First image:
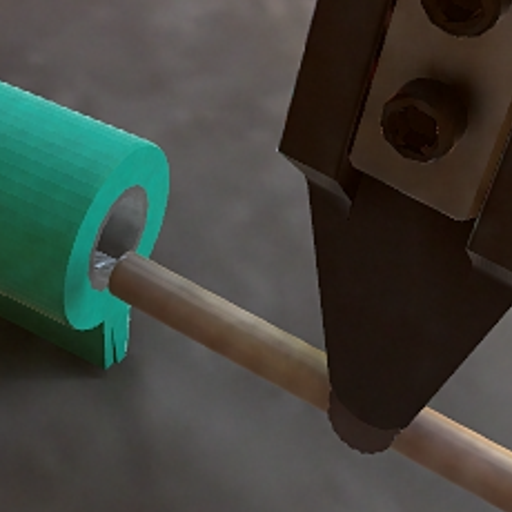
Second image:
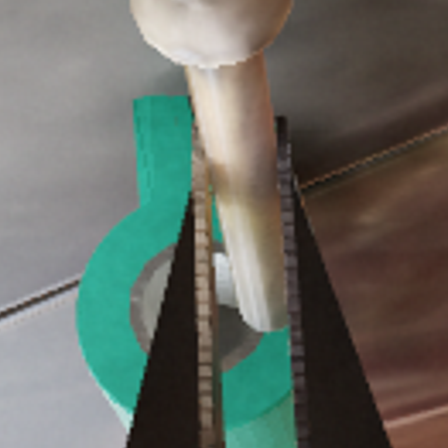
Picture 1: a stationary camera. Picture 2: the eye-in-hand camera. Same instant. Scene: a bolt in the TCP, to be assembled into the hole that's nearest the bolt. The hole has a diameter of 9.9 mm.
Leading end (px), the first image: (119, 271)
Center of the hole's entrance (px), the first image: (118, 238)
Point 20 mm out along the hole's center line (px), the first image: (290, 314)
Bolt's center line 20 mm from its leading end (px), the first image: (295, 366)
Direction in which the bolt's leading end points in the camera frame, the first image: [-0.81, -0.39, 0.45]
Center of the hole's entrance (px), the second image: (199, 306)
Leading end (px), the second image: (269, 305)
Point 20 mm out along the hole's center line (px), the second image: (166, 224)
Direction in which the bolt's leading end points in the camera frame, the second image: [0.16, 0.47, 0.87]
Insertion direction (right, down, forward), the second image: [0.19, 0.41, 0.89]
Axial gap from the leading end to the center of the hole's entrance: 3.8 mm
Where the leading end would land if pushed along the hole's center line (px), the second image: (273, 319)
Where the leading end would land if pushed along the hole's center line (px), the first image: (88, 256)
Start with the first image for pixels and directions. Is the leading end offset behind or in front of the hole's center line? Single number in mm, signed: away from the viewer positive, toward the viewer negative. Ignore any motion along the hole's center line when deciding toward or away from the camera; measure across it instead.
-5.6
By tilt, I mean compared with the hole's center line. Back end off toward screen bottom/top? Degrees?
Toward screen bottom, 3°
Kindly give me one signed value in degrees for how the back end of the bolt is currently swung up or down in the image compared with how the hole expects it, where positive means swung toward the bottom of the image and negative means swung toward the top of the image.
+3°
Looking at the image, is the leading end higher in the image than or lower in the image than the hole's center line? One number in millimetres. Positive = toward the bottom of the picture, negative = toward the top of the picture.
+3.1
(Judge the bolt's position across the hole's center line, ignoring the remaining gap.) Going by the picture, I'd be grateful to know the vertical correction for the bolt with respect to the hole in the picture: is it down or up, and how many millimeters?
Up, 3.1 mm
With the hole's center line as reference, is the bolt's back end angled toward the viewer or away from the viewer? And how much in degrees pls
1° away
